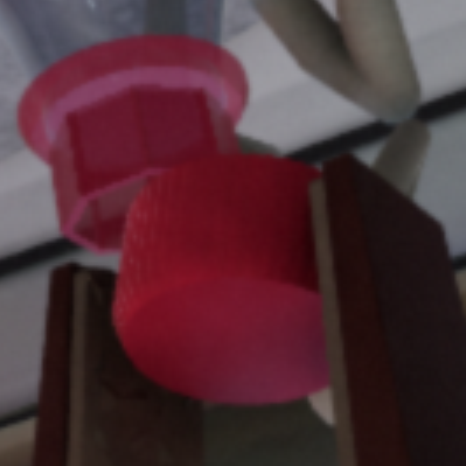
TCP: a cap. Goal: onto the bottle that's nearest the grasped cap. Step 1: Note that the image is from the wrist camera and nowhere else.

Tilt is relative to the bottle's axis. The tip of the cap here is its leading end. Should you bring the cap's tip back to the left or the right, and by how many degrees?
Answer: The left, 14°

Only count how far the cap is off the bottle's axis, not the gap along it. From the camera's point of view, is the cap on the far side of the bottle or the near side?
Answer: The near side

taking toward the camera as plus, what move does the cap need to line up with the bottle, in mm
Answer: -4.3 mm

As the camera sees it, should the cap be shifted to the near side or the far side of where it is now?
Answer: the far side

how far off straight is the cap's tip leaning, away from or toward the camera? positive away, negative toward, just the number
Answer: +14°

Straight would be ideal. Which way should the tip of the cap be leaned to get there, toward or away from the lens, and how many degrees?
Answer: Toward the lens, 14°

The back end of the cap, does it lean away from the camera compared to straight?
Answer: No

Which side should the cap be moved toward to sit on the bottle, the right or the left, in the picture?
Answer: left

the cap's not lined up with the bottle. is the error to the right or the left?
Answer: to the right
